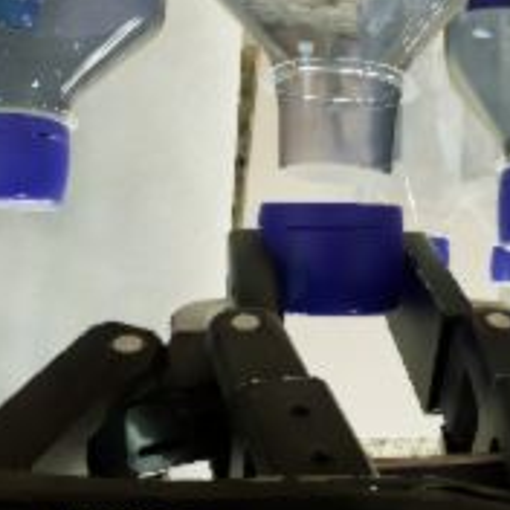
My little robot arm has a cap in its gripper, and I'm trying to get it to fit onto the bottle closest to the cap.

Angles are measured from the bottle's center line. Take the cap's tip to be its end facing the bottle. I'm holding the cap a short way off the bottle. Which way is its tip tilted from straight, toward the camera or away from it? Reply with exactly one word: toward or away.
toward

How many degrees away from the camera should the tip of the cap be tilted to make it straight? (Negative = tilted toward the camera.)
7.4°

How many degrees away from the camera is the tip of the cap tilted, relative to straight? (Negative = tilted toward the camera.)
-7.4°

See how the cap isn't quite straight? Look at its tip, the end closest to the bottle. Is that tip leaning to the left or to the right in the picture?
Left

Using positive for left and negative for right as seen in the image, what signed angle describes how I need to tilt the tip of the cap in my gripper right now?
-2.6°

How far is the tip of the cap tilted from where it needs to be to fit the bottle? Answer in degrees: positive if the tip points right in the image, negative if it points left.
-2.6°
